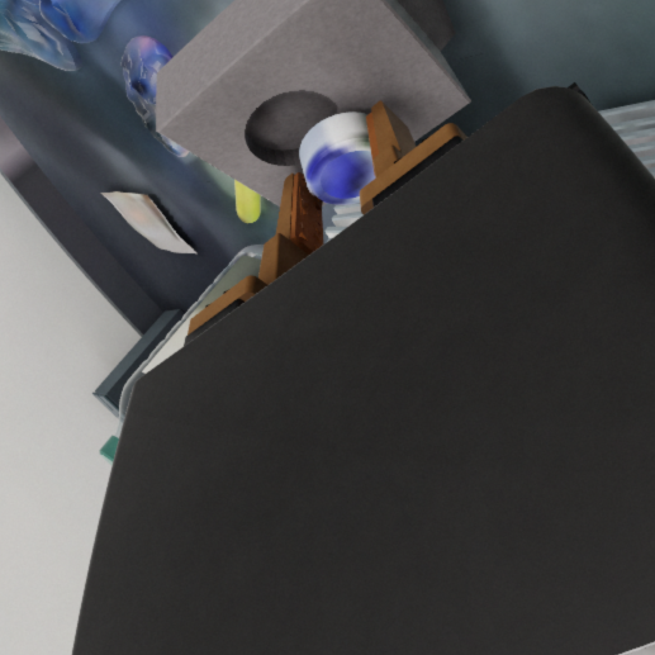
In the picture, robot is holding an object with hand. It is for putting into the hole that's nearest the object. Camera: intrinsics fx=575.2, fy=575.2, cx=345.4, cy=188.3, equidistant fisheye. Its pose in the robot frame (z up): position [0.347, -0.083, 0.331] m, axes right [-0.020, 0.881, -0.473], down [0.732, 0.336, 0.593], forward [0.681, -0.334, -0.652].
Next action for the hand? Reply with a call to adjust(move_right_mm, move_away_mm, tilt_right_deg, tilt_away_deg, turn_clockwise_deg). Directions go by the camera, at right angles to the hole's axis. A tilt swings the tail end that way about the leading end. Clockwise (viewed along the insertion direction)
adjust(-14.2, -11.9, 0, 0, 0)
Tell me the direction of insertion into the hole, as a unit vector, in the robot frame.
[-0.09, -0.67, -0.74]
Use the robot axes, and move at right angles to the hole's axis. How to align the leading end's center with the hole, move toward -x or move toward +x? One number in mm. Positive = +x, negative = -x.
-8.3
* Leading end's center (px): [344, 147]
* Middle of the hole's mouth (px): [294, 130]
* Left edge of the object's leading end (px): [300, 161]
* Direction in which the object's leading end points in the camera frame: [-0.24, -0.73, 0.64]
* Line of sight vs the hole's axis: 42.7 degrees
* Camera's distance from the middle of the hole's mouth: 19.0 cm
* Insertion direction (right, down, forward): [-0.24, -0.72, 0.65]
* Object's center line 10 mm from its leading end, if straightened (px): [351, 167]
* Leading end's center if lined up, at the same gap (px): [295, 135]
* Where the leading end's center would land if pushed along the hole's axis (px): [342, 141]
